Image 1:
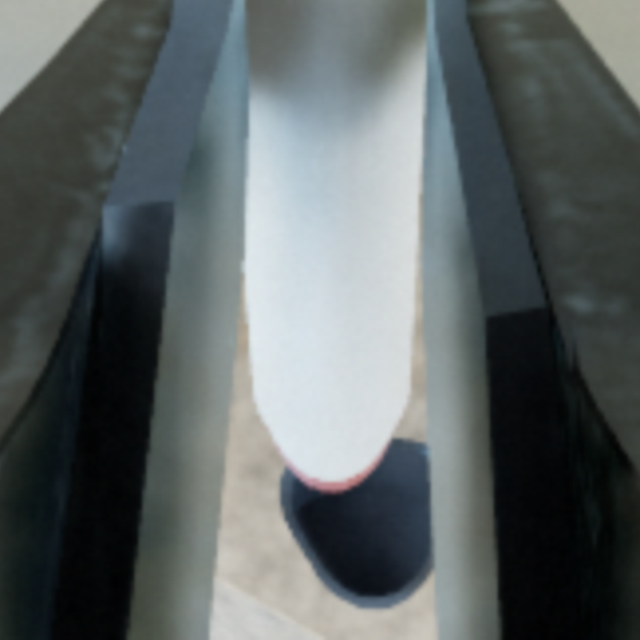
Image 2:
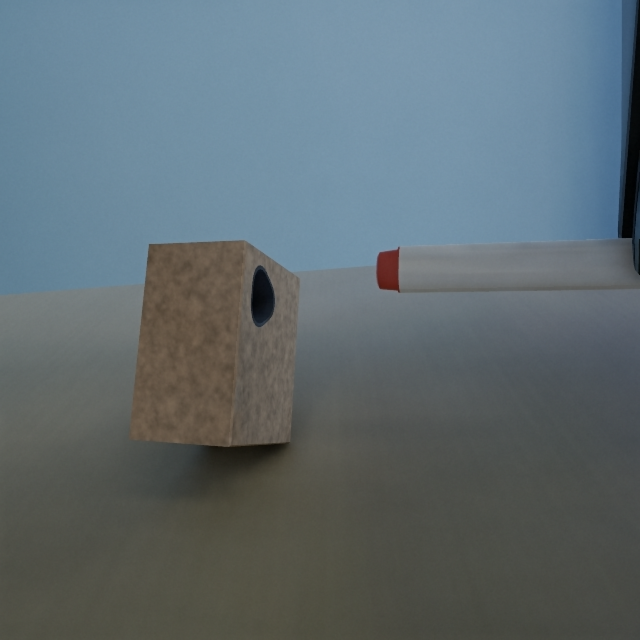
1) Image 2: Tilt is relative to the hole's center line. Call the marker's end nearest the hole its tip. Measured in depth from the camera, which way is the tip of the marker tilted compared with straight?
Toward the camera

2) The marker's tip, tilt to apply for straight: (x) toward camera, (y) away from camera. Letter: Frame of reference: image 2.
y

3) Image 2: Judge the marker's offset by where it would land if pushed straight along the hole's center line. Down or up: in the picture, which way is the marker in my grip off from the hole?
up

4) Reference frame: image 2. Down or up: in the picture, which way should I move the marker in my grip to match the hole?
down

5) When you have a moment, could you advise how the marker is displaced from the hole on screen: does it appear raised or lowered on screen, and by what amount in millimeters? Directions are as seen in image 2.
Raised, 6.6 mm

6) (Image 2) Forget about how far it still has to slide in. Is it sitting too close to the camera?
No
